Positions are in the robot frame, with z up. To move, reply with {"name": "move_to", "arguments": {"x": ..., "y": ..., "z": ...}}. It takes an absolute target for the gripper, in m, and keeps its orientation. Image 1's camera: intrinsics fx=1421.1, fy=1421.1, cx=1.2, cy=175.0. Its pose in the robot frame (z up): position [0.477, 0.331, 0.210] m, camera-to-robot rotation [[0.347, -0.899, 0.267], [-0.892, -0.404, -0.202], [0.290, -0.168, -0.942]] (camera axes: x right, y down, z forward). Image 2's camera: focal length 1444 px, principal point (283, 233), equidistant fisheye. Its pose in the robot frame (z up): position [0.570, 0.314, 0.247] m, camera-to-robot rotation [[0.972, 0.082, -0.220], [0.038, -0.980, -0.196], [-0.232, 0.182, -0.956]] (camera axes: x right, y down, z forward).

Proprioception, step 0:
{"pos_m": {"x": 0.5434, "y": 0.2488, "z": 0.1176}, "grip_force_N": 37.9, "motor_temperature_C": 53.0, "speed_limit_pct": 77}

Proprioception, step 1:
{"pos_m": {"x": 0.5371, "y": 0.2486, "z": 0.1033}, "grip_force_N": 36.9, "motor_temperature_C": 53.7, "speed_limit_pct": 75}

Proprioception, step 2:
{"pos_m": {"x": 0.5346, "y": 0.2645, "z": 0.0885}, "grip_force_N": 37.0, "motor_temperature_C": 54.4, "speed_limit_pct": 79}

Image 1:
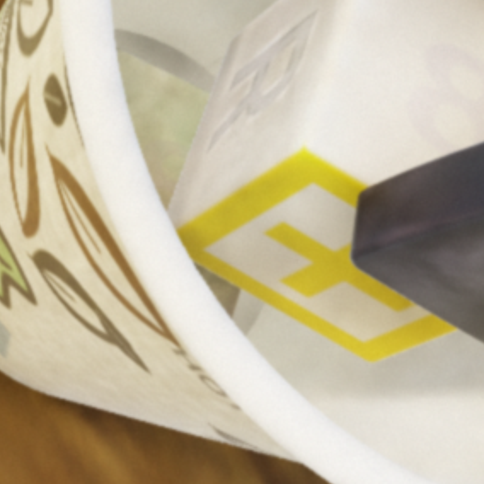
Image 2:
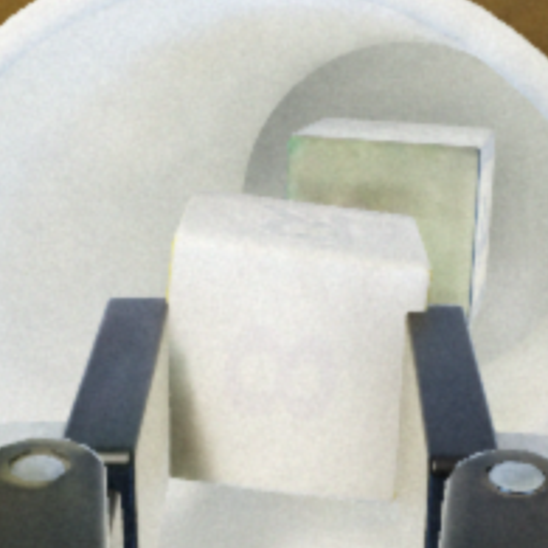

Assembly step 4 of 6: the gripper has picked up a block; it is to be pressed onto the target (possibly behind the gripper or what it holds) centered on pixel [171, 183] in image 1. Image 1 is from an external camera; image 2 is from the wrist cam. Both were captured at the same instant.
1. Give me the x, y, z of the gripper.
{"x": 0.5346, "y": 0.2645, "z": 0.0885}

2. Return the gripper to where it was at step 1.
{"name": "move_to", "arguments": {"x": 0.5371, "y": 0.2486, "z": 0.1033}}

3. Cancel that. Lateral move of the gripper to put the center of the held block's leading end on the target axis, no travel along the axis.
{"name": "move_to", "arguments": {"x": 0.5405, "y": 0.2684, "z": 0.0885}}
